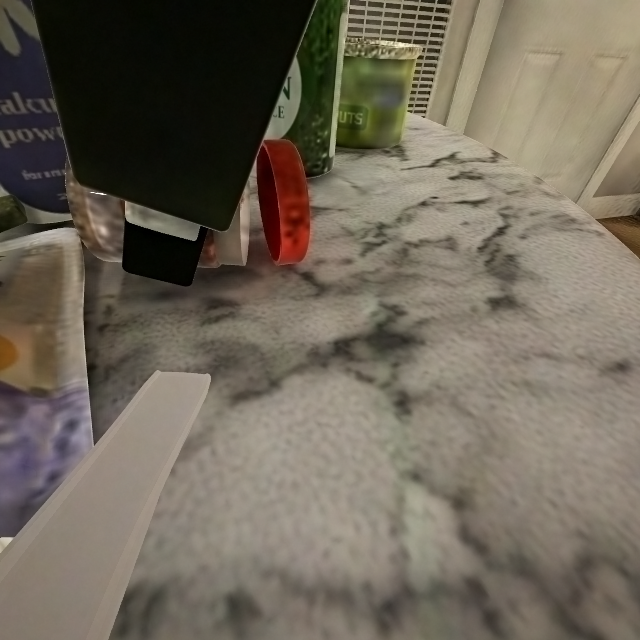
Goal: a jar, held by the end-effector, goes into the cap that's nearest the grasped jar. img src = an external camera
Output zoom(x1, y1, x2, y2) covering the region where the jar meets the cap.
zoom(50, 40, 340, 330)
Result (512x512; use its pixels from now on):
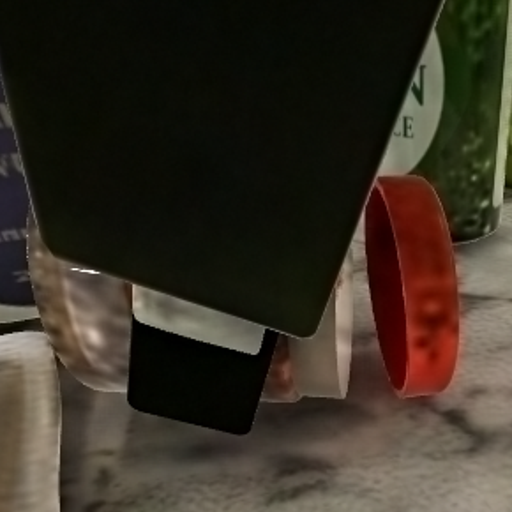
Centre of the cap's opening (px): (384, 294)
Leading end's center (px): (345, 301)
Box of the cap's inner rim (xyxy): [365, 185, 407, 390]
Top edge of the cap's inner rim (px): (370, 185)
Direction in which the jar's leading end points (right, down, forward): [0.99, 0.03, 0.14]
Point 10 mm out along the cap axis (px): (337, 298)
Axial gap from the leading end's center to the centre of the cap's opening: 0.83 cm
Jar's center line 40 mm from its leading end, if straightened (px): (134, 320)
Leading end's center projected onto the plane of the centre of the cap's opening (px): (385, 297)
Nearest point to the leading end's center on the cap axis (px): (345, 297)
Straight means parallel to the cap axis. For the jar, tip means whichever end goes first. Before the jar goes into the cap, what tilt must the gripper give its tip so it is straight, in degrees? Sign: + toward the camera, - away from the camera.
-11°
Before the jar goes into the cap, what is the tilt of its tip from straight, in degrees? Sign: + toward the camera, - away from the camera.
+11°
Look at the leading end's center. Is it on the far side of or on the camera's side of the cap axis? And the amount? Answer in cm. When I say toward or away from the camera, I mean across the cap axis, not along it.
Hard to tell from this view: probably between 0.30 cm to the camera's side and 0.70 cm to the far side. I'd look again from closer, or from another side.
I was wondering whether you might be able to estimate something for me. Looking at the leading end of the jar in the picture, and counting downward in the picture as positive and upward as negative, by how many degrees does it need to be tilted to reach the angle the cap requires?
-9°
